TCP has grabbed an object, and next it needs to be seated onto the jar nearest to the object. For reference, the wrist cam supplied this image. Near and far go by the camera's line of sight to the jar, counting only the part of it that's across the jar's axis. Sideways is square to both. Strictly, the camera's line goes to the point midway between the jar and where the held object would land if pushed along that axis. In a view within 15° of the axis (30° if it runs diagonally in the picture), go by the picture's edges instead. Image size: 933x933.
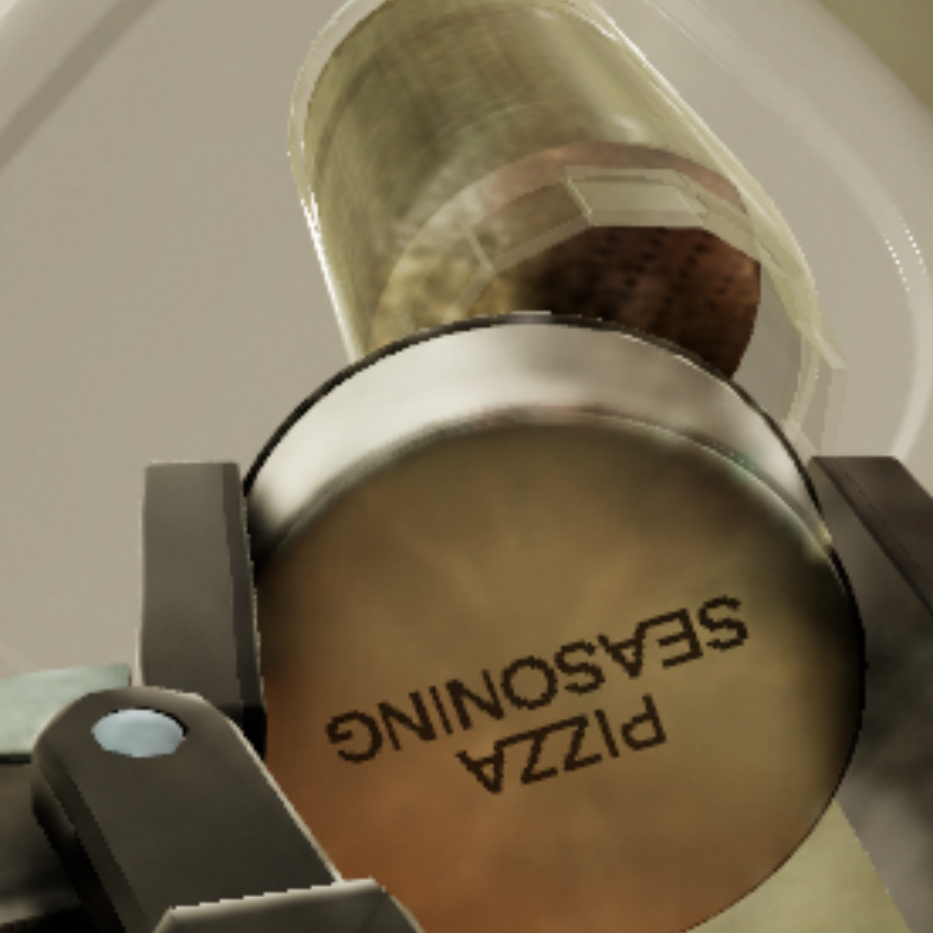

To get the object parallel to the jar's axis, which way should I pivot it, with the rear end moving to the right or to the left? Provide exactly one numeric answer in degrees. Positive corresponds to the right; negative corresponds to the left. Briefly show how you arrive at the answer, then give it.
Leading end at (521, 590)
10 mm back along its center line: (537, 664)
If it were straight, that would be at (549, 662)
The difference has a component of 11.2 px to the left
At about 14.48 px/mm, that's 11.2 / 14.48 = 0.8 mm
Its rear end leans asin(0.8 / 10) = 5° that way, so its leading end points to the right
Answer: +5
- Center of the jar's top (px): (626, 419)
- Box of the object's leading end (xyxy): [217, 309, 828, 848]
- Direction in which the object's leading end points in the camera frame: [0.01, -0.31, 0.95]
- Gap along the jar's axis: 22.5 mm
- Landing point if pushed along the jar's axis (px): (469, 455)
